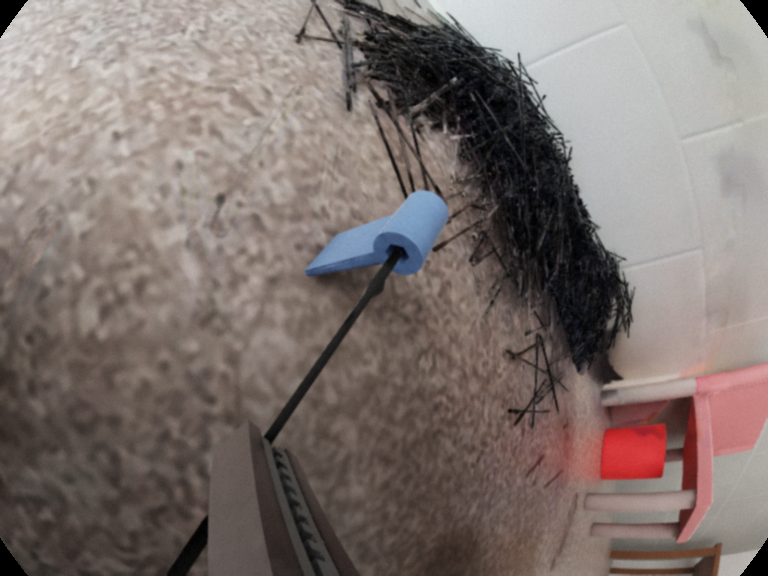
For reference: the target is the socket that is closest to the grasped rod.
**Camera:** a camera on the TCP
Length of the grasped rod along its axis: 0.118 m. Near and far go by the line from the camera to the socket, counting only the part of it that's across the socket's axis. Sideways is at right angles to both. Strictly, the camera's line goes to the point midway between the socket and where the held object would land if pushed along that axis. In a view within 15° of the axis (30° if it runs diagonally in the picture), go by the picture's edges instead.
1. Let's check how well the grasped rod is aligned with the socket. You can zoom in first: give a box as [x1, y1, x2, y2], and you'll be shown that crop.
[320, 190, 450, 320]
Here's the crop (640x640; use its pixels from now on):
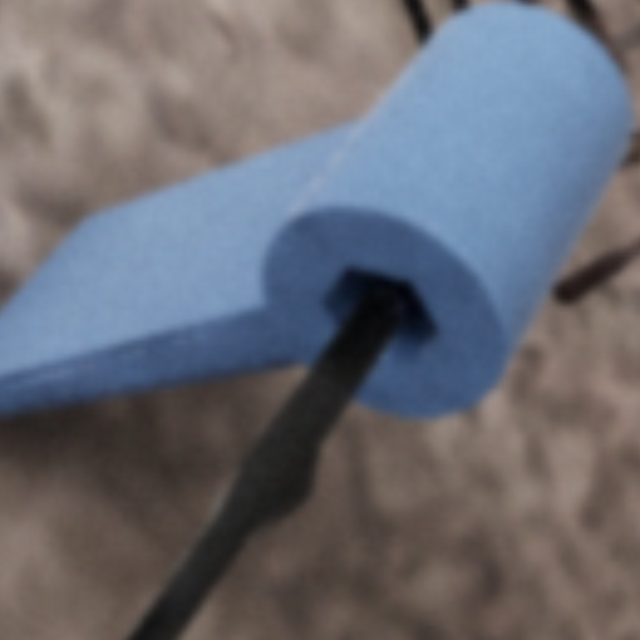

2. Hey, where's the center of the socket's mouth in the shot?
[380, 317]

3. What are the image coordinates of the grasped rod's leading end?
[389, 302]

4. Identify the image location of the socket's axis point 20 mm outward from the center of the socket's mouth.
[260, 496]

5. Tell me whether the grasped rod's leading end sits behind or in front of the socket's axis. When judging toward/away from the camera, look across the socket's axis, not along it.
In front

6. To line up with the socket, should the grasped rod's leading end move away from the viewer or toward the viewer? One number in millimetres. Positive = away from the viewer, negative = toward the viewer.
4

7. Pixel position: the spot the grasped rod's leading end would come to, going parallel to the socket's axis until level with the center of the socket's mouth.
[403, 282]

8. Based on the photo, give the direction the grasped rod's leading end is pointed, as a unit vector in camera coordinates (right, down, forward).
[0.42, -0.63, 0.65]

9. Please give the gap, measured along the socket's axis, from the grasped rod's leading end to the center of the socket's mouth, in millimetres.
2 mm

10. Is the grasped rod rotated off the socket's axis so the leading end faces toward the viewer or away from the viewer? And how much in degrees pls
Away, 4 degrees

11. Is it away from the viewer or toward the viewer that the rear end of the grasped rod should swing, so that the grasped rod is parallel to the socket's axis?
Away

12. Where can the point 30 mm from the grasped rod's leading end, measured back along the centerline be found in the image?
[192, 580]
